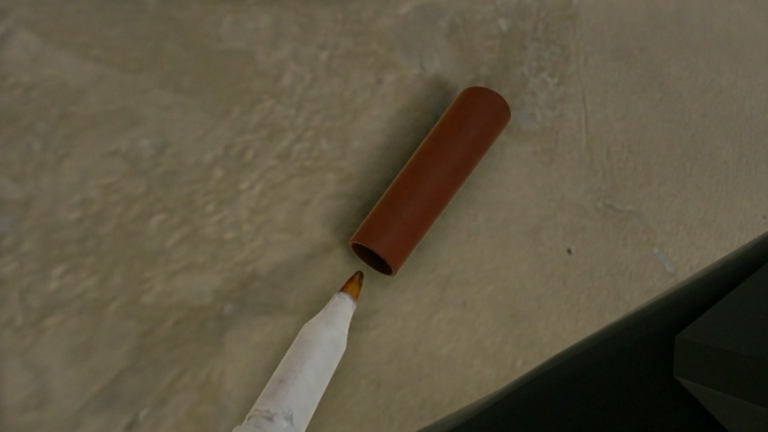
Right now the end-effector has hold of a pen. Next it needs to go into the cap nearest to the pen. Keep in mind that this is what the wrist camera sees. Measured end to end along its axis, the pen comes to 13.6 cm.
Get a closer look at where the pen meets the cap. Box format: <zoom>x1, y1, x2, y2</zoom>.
<zoom>230, 160, 460, 390</zoom>
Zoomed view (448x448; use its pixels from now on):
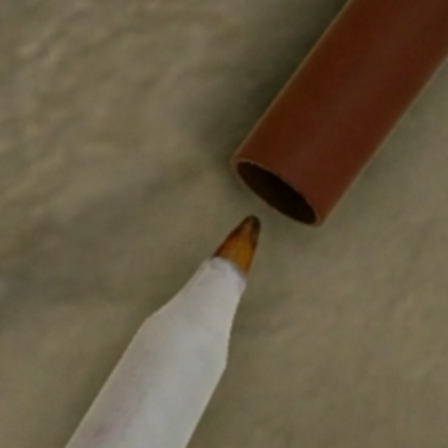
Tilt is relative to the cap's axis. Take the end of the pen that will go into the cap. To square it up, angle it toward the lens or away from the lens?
Toward the lens
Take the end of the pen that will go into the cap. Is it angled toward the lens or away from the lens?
Away from the lens
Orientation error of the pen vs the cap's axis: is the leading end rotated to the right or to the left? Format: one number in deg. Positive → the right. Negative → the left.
-6
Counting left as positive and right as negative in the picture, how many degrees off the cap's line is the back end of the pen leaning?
-6°
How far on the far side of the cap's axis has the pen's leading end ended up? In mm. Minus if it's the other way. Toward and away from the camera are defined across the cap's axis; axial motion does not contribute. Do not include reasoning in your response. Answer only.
-1.8
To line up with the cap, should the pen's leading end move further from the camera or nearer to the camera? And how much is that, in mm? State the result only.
Further, 1.8 mm
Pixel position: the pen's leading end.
(255, 218)
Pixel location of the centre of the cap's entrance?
(276, 192)
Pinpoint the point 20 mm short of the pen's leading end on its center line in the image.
(162, 384)
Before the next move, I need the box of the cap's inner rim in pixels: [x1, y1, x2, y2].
[237, 161, 316, 223]
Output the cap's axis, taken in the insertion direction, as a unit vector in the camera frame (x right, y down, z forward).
[0.57, -0.75, 0.34]
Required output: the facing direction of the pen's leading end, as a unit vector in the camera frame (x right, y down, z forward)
[0.36, -0.62, 0.70]
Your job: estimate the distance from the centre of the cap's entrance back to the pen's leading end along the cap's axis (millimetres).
3.7 mm
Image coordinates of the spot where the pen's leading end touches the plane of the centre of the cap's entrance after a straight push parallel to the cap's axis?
(278, 187)
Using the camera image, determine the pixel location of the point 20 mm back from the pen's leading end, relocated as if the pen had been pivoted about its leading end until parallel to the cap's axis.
(122, 395)
